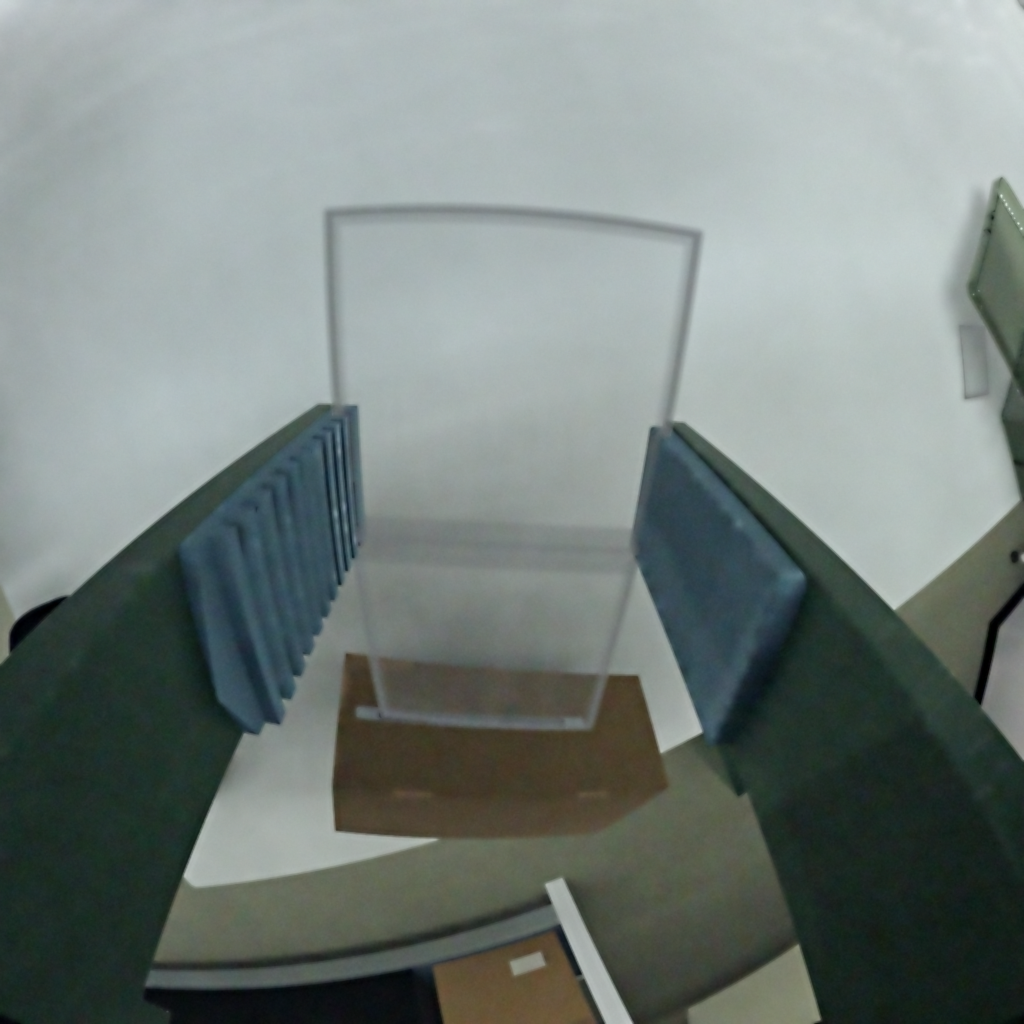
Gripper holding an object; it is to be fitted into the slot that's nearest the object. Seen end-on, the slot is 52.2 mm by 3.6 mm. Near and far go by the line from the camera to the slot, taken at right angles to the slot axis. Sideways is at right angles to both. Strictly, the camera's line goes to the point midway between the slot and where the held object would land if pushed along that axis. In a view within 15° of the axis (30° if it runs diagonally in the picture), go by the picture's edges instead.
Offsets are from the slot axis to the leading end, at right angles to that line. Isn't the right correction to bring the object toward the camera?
No
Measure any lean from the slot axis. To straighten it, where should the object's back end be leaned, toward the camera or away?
It should be leaned toward the camera.
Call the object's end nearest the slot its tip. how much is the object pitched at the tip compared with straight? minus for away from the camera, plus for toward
+2°
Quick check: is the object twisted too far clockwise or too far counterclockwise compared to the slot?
clockwise
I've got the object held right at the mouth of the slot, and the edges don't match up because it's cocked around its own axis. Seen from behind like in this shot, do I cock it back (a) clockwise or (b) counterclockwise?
b
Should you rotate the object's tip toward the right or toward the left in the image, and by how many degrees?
Toward the left, 14°
